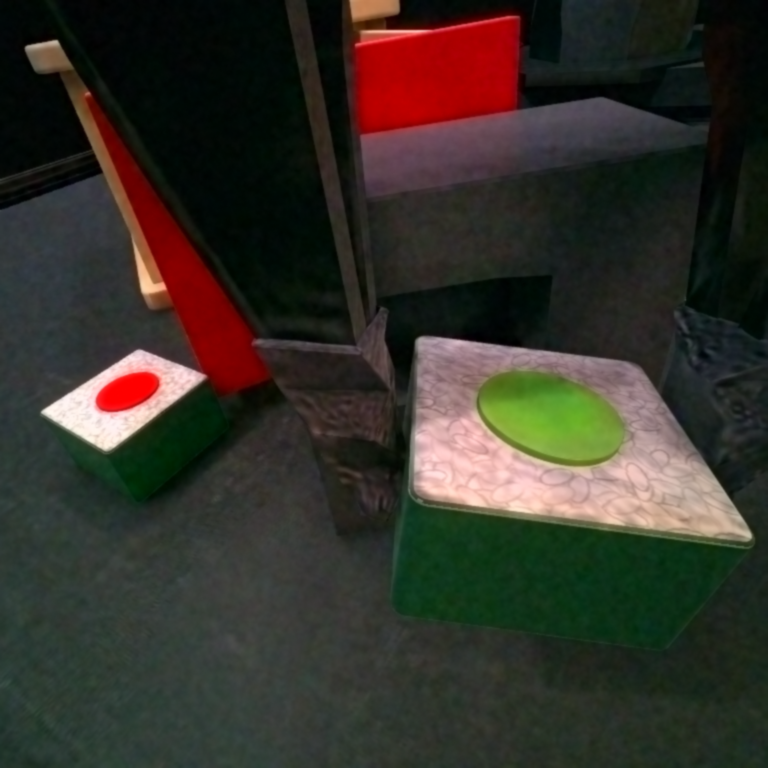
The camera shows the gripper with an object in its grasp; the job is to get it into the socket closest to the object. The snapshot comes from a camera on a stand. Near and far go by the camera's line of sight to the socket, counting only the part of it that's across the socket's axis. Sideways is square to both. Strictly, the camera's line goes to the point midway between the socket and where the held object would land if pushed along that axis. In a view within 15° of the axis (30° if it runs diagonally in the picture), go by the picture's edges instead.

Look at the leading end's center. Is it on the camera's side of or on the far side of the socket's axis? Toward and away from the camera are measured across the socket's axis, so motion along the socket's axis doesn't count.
far side
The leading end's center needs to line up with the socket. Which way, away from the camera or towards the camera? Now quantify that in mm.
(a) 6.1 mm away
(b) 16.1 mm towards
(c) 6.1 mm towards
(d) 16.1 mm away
c
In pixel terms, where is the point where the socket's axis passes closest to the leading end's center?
[464, 392]
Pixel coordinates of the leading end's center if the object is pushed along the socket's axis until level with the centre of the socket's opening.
[488, 354]
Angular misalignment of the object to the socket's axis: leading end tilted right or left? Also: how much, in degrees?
right, 8°
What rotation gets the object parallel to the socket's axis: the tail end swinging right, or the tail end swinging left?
right
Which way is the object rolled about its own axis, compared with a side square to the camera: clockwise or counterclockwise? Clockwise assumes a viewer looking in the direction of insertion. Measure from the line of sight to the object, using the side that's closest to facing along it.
clockwise
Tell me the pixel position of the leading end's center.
[511, 399]
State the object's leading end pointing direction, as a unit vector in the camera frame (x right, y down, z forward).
[0.07, -0.56, 0.83]
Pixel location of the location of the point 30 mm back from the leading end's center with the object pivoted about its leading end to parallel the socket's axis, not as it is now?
[585, 544]
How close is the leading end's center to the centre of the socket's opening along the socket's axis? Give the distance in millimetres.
14.5 mm
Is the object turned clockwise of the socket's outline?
Yes.
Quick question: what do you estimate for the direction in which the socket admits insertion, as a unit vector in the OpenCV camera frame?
[-0.12, -0.60, 0.79]
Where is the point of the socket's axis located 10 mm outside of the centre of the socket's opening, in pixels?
[458, 376]
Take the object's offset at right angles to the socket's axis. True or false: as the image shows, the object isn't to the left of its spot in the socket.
True
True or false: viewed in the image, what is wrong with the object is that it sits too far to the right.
True
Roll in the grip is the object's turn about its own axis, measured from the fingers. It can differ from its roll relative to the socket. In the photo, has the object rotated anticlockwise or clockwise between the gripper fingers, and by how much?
It has rotated 10° clockwise between the fingers.
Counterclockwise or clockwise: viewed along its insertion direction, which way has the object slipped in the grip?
It has slipped clockwise in the grip.
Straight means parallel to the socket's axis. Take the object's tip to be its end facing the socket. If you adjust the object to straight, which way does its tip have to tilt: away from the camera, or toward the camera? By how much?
Toward the camera, 8 degrees
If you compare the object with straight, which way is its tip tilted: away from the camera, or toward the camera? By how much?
Away from the camera, 8 degrees
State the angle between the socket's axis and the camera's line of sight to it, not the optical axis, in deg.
36°
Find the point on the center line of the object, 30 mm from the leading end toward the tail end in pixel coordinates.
[545, 536]
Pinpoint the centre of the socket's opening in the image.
[446, 346]
